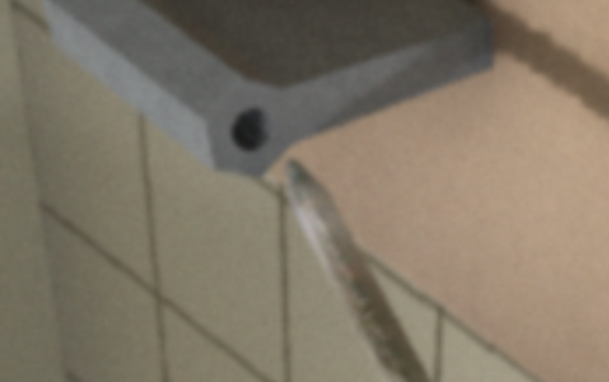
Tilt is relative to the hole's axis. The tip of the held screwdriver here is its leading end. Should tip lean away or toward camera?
toward
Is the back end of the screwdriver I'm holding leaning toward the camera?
Yes.
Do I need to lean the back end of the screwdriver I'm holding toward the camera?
No.
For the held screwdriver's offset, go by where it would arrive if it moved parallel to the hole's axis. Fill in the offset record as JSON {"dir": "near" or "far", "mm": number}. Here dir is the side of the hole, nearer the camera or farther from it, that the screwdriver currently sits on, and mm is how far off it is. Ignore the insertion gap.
{"dir": "far", "mm": 5.9}
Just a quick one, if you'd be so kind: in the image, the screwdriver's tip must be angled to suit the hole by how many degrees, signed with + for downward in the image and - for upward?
+16°
